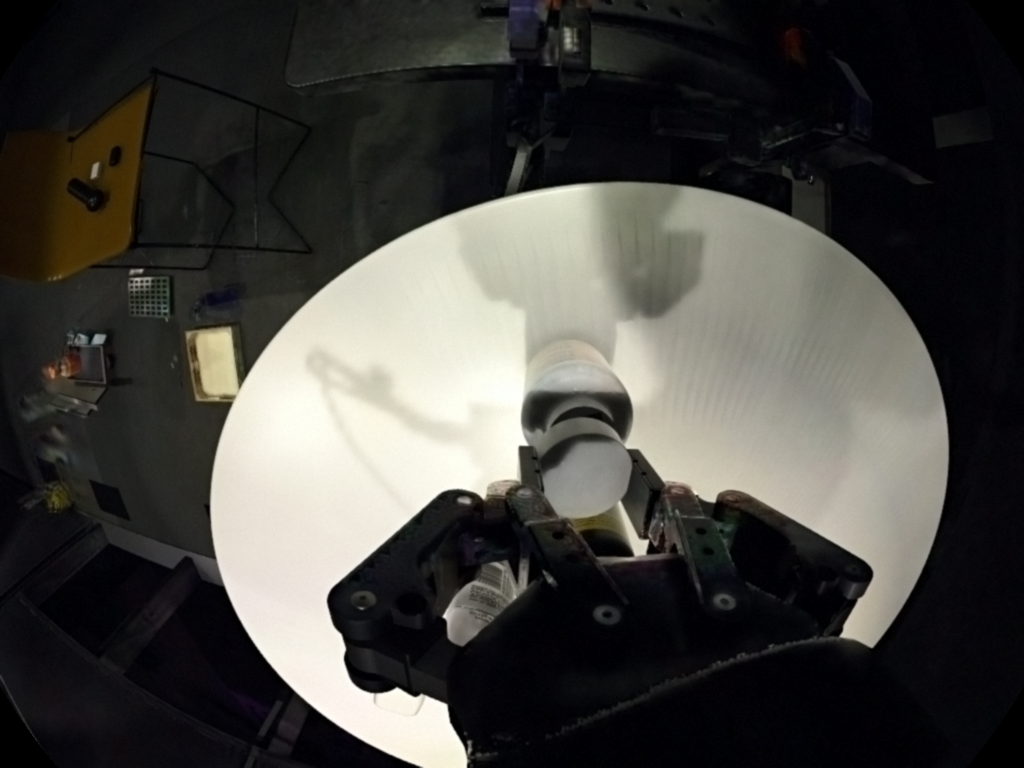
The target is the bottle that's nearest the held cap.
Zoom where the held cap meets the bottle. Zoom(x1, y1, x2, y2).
zoom(480, 380, 630, 530)
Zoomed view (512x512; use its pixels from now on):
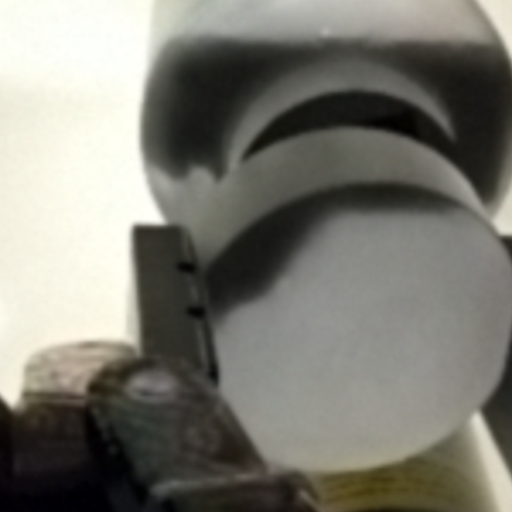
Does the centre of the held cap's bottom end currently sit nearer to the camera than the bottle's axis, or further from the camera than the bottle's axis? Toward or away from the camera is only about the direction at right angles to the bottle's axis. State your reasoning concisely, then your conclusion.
Leading end at (335, 274), bottle at (350, 203)
Gap along the axis ≈ 11.9 mm
Pushed straight on, it lands at (327, 232)
Its miss has a component of 23.7 px further from the camera
Scale that way ≈ 7.0 px/mm
Offset = 23.7 / 7.0 = 3.4 mm
Answer: further
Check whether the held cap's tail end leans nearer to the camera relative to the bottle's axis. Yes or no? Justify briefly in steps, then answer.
If it were straight, the held cap would be seen about 28° from end-on
It's seen about 32° from end-on
Its tail end leans 32 - 28 = 4° further from the camera, so its leading end points nearer to the camera
Answer: no
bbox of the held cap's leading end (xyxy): [174, 127, 490, 406]
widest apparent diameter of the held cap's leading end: 321 px
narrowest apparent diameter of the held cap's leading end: 271 px
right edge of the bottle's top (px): (467, 175)
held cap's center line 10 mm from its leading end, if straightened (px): (343, 314)
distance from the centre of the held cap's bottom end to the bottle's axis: 5.0 mm
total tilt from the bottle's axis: 6°
